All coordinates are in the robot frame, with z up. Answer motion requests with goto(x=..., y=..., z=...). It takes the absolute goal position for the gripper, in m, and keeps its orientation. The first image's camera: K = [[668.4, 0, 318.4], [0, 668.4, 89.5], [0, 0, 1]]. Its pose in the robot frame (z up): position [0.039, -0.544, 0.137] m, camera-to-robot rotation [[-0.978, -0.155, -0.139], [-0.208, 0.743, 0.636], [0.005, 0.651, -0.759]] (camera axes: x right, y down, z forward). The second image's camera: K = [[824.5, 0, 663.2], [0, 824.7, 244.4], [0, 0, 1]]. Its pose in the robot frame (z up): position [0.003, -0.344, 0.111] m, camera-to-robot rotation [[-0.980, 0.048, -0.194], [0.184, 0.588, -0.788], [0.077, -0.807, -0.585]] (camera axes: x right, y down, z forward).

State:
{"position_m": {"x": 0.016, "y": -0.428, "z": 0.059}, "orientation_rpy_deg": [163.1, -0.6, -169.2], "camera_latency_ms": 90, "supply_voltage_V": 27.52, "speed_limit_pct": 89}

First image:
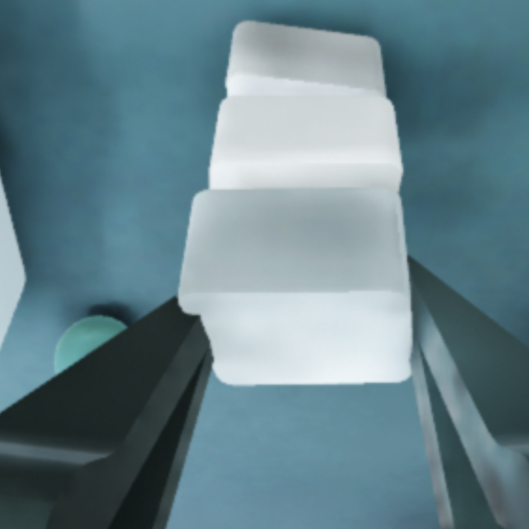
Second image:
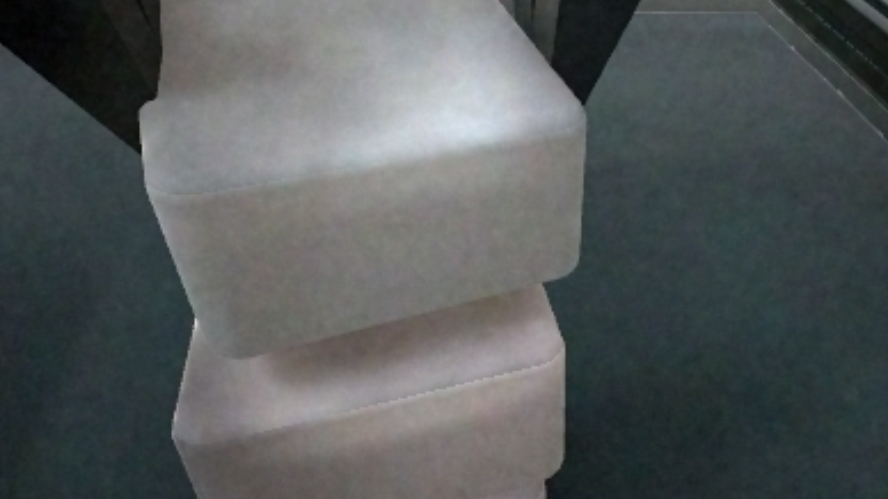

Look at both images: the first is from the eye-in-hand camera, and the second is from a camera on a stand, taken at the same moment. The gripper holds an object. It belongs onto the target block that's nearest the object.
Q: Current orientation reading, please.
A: [163.1, -0.6, -169.2]
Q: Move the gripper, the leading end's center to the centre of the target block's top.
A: goto(x=0.017, y=-0.422, z=0.051)
